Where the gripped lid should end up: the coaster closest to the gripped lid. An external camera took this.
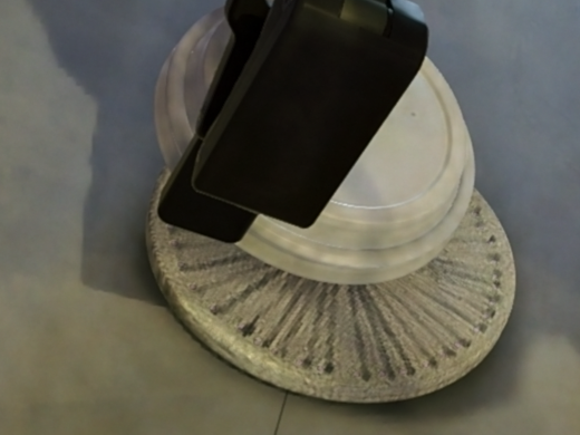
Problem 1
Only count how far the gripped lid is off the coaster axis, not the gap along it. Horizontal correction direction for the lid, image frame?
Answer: right
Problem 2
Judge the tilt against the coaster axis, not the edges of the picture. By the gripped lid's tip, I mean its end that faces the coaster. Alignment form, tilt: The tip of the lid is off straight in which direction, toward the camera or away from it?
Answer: The tip is off straight by 5° away from the camera.
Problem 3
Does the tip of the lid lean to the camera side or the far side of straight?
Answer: It leans to the far side, by 5°.
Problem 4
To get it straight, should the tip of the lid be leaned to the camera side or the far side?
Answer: Lean it 5° to the camera side.
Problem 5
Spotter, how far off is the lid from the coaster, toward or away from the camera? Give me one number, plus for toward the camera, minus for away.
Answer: -8 mm
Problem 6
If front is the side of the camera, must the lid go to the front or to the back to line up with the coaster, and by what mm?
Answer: To the front, 8 mm.
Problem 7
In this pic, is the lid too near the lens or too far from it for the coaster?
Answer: Too far
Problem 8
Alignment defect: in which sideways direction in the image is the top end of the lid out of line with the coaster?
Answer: Right
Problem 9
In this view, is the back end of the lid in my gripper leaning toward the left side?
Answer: No
